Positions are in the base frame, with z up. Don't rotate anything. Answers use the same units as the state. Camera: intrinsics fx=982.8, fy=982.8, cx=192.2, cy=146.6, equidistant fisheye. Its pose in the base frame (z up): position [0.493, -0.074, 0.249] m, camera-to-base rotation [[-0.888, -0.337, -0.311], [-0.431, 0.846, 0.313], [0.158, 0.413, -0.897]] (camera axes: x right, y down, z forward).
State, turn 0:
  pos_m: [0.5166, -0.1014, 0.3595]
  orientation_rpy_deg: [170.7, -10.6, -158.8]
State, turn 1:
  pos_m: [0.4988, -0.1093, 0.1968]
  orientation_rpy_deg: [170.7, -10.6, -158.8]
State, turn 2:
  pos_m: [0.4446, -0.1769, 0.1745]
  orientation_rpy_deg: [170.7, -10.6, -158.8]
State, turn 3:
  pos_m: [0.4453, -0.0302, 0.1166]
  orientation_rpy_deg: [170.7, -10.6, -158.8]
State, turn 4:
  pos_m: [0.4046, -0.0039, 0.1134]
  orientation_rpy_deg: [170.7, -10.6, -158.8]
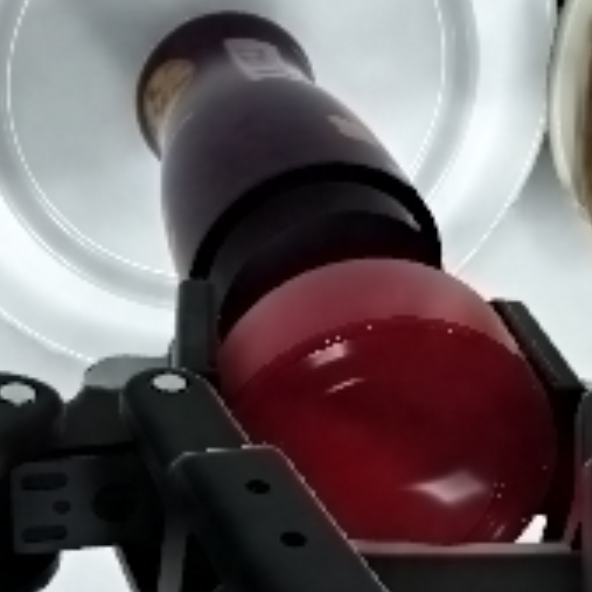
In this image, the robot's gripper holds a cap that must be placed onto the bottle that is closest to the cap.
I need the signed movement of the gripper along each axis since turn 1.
[-0.0942, 0.1054, -0.0834]
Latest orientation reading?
[170.7, -10.6, -158.8]
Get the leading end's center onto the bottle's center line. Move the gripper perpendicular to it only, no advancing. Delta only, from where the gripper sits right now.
[-0.0017, -0.0012, 0.0000]
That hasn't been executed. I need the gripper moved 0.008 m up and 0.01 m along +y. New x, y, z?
[0.4046, 0.0061, 0.1214]
